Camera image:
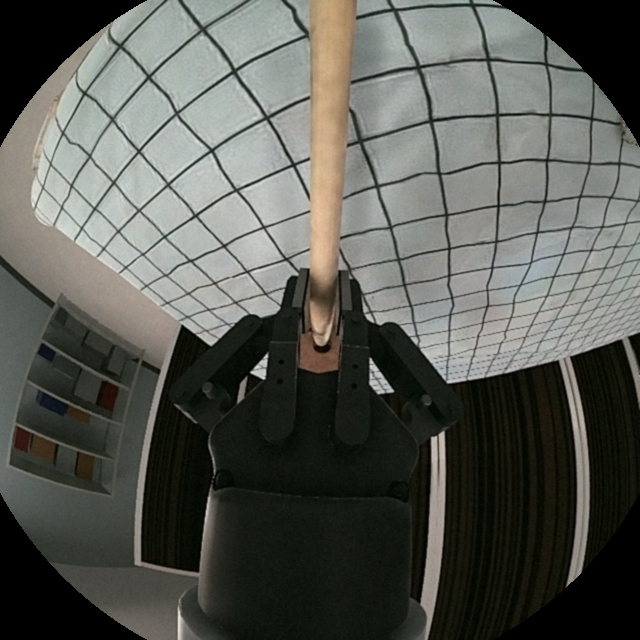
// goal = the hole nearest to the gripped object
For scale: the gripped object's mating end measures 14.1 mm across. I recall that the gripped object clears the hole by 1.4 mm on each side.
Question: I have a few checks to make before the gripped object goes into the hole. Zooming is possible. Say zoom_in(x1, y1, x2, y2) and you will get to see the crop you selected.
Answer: zoom_in(280, 290, 380, 390)
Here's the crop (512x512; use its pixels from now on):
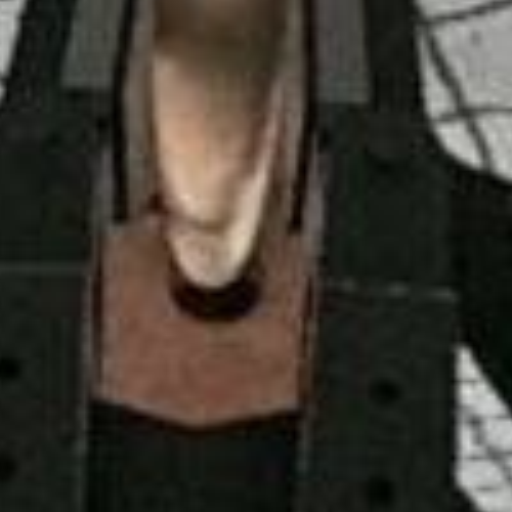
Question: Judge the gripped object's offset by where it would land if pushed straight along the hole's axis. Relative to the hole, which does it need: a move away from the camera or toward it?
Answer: toward
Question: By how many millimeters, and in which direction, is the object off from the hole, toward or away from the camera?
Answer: 2.3 mm away from the camera
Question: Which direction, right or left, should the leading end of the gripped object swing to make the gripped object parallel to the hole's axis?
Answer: right
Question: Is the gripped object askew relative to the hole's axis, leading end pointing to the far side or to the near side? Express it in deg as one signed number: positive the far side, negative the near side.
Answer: -4
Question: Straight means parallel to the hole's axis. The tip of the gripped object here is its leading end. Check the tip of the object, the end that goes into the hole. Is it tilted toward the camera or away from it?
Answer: Toward the camera
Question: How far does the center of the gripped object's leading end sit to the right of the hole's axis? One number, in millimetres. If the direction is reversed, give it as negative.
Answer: -0.7
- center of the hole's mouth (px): [215, 278]
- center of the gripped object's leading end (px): [211, 260]
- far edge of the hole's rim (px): [215, 234]
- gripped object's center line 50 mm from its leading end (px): [219, 66]
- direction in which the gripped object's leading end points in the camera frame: [-0.02, 0.59, 0.80]
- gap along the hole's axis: 2.4 mm
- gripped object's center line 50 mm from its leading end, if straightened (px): [208, 86]
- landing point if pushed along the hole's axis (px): [211, 266]
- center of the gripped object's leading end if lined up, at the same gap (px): [215, 272]
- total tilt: 4 degrees
